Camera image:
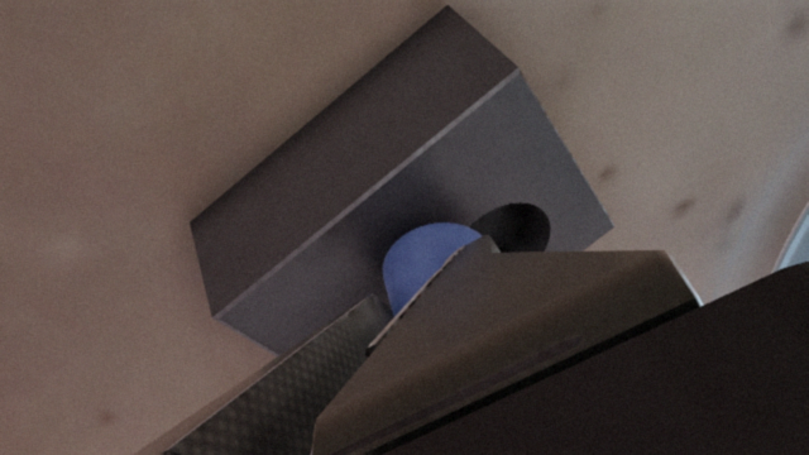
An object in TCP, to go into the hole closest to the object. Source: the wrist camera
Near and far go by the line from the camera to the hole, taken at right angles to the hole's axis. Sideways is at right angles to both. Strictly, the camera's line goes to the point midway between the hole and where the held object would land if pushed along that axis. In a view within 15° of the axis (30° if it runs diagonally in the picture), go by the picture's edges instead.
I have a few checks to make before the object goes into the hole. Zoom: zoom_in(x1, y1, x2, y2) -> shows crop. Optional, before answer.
zoom_in(210, 35, 630, 455)
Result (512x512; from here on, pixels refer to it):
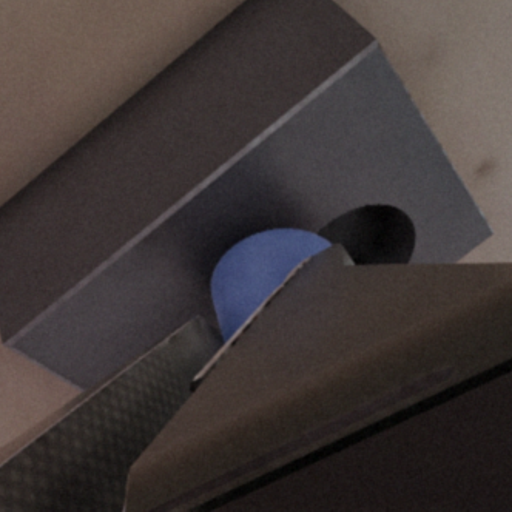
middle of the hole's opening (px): [356, 259]
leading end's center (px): [278, 281]
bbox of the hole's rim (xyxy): [295, 204, 415, 310]
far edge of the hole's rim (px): [378, 294]
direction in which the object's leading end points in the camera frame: [-0.10, -0.60, 0.79]
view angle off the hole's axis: 49.6 degrees
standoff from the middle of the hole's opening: 4.7 mm
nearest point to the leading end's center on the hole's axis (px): [370, 278]
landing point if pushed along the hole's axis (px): [266, 262]
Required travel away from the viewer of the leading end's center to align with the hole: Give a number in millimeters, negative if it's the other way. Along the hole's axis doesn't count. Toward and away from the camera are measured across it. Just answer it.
+11.2
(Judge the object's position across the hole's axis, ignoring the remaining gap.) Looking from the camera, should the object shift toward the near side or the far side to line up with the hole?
Far side
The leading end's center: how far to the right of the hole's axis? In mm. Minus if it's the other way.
-11.6
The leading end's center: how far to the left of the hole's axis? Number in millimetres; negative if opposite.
+11.6
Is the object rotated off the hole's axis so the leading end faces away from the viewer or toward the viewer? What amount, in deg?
9.4 degrees away
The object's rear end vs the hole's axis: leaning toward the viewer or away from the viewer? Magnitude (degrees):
9.4 degrees toward
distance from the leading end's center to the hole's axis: 16.1 mm
